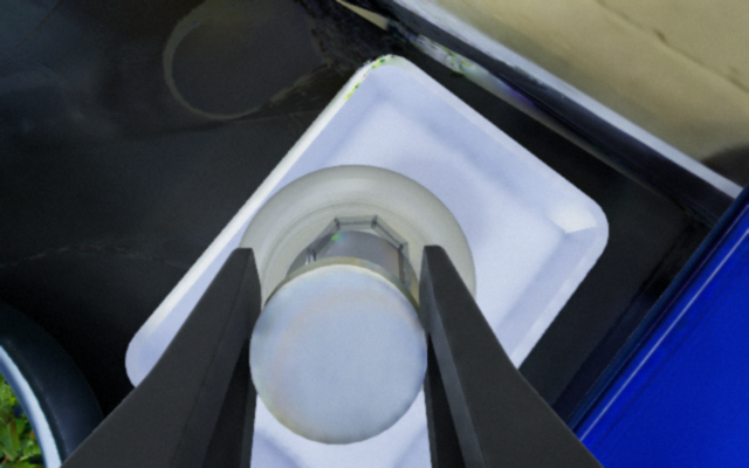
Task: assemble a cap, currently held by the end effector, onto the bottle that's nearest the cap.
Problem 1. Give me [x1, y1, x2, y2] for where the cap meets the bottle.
[200, 98, 570, 468]
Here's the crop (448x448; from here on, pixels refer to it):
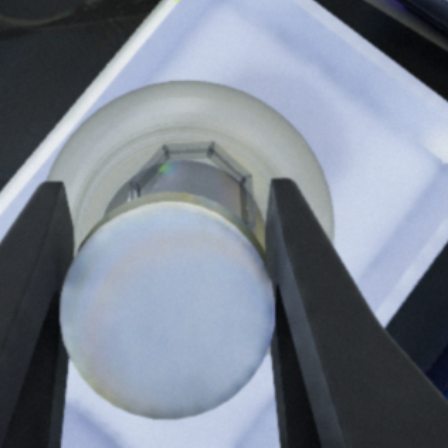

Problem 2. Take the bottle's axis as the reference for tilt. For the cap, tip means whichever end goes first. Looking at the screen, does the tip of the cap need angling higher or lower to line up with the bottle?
Lower

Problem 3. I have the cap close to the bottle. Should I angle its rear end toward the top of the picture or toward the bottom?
Top

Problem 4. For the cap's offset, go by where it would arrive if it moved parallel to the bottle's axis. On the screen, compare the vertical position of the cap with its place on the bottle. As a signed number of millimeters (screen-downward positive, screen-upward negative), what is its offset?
+16.4 mm

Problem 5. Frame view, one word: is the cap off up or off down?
down
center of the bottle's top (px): (192, 203)
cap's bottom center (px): (171, 294)
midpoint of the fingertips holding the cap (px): (168, 204)
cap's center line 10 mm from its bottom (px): (169, 304)
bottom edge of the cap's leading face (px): (170, 397)
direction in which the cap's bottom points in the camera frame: [-0.02, 0.03, 1.00]

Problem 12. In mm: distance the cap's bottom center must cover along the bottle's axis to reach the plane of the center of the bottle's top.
Hard to tell when looking along the axis: roughly 10 to 25 mm. A look from the side would settle it.
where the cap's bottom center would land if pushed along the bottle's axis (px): (172, 289)
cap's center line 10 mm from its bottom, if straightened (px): (170, 296)
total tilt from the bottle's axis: 6°
